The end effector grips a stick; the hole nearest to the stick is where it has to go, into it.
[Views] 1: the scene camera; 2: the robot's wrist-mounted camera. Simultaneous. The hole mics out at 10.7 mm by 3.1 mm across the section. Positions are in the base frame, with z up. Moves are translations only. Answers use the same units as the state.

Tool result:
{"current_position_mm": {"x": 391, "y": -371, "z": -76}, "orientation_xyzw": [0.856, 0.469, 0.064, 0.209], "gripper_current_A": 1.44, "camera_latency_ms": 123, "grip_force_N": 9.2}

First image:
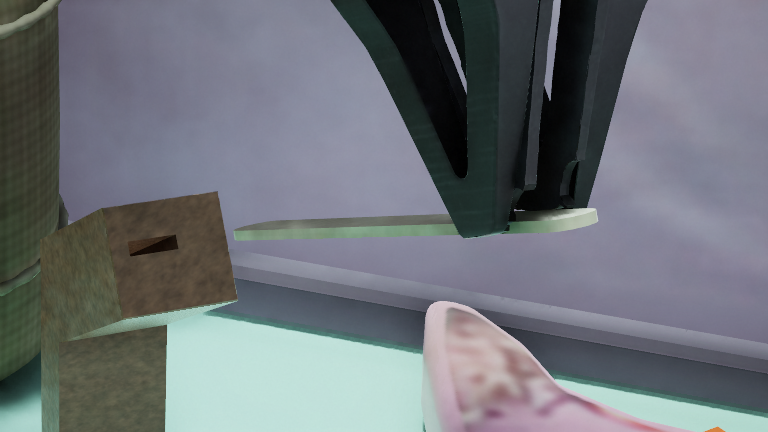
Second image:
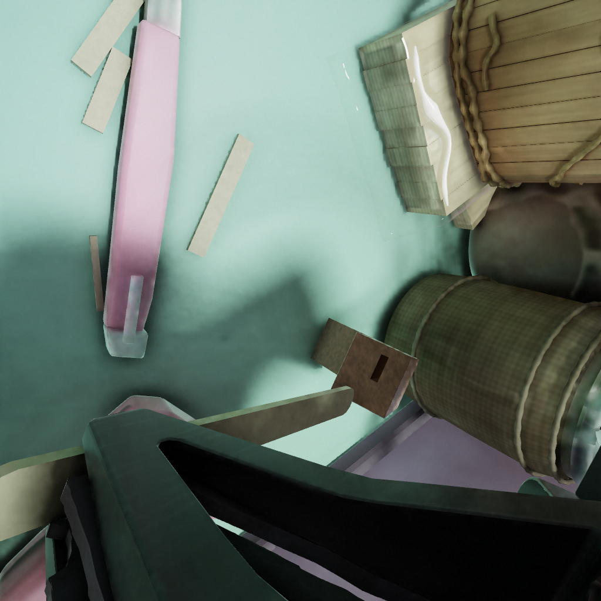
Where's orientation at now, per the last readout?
[0.856, 0.469, 0.064, 0.209]
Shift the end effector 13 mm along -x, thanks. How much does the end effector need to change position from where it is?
{"x": -13, "y": 0, "z": 0}
